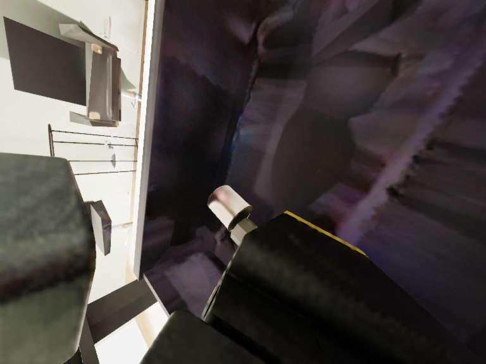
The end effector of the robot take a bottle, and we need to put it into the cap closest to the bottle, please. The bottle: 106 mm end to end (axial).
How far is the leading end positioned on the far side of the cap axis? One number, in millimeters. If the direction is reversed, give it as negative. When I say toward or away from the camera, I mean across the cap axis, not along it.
+1.6
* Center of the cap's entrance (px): [240, 218]
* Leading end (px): [239, 227]
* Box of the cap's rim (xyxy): [230, 208, 250, 228]
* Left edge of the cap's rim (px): [230, 228]
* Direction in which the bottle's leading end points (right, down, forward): [-0.68, -0.52, 0.51]
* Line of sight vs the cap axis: 72°
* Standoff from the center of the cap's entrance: 3.5 mm
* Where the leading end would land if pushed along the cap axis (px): [236, 224]
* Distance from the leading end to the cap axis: 5.0 mm
